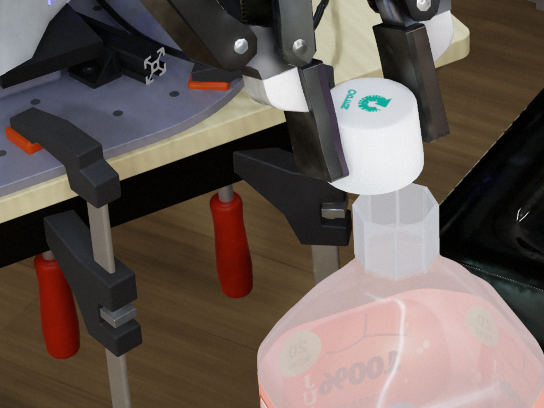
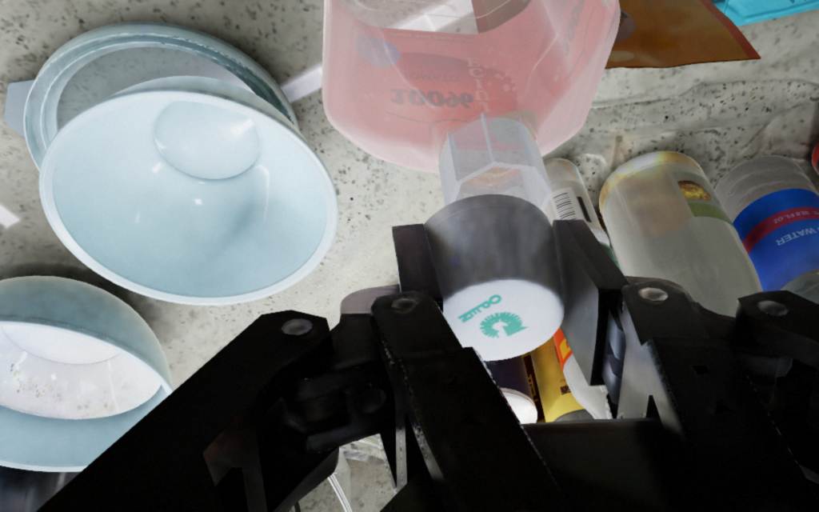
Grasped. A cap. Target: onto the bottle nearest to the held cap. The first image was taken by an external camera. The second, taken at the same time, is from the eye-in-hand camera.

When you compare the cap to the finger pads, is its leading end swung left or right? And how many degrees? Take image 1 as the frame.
0°

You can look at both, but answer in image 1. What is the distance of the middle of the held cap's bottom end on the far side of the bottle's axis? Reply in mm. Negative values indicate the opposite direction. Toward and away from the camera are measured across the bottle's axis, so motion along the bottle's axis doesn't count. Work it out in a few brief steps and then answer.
Image 1: leading end at [371, 164], bottle at [395, 204]
Image 2: leading end at [483, 244], bottle at [498, 202]
Let g be the gap along the axis, d the offset away from image 1's camera, and s the offset to the right in image 1
s ≈ -7.1 mm
In image 1 it looks 13.0 mm out along the axis: 0.8 g + 0.6 d = 13.0
In image 2 it looks 8.8 mm out along the axis: 0.69 g - 0.5 d + 0.52 s = 8.8
Solving: g = 17.2 mm, d = -1.3 mm
Final answer: -1.3

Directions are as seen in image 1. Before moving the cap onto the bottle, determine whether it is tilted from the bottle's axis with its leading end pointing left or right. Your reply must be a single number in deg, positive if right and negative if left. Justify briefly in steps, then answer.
Leading end at [371, 164]
20 mm back along its center line: [369, 111]
If it were straight, that would be at [369, 111]
The difference has a component of 0.5 px left
At about 3.26 px/mm, that's 0.5 / 3.26 = 0.2 mm
Its tail end leans asin(0.2 / 20) = 1° that way, so its leading end points right
Final answer: 1
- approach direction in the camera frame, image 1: [0.06, 0.80, 0.60]
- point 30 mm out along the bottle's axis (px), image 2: [519, 291]
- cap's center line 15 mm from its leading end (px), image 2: [492, 293]
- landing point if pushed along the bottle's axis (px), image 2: [473, 196]
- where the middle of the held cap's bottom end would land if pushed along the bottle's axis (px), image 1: [373, 207]

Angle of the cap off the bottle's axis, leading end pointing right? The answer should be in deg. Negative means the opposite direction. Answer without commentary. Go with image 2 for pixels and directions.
1
